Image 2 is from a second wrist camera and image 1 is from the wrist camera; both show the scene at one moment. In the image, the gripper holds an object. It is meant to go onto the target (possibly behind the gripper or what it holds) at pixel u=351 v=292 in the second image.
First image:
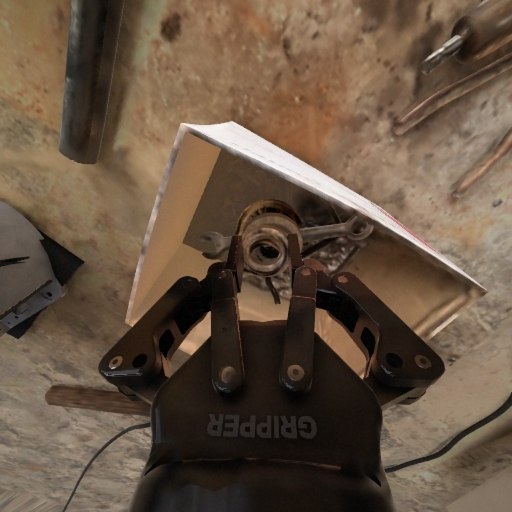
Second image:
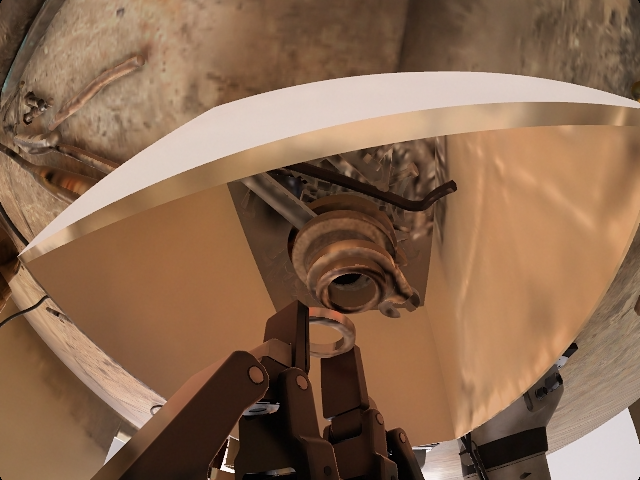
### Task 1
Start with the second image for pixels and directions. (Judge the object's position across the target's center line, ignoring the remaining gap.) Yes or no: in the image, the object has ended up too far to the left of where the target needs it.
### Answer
Yes
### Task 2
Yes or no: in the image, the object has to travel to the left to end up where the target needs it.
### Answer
No
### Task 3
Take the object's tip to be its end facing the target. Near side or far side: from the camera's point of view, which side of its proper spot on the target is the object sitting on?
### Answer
Far side
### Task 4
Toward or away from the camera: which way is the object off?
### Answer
Away from the camera
